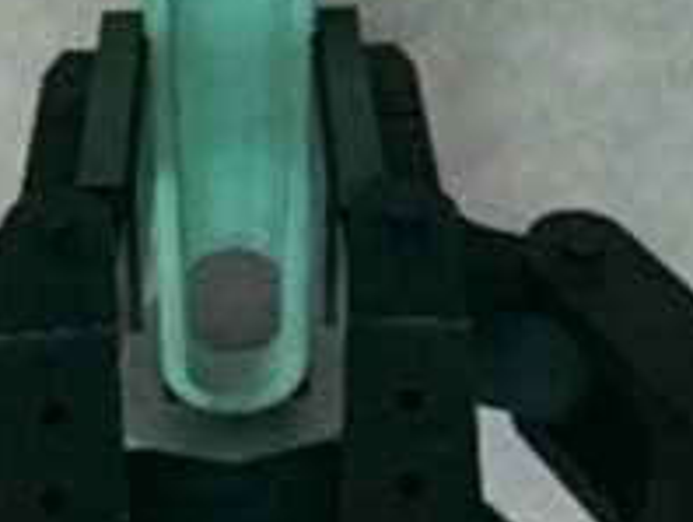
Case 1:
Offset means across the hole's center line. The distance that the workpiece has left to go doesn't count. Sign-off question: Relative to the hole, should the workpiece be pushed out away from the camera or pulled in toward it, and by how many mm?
Out away from the camera, 5.1 mm
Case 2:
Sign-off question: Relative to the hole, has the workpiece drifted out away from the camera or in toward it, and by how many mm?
In toward the camera, 5.1 mm
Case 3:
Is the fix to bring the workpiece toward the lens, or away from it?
Away from the lens, 5.1 mm.
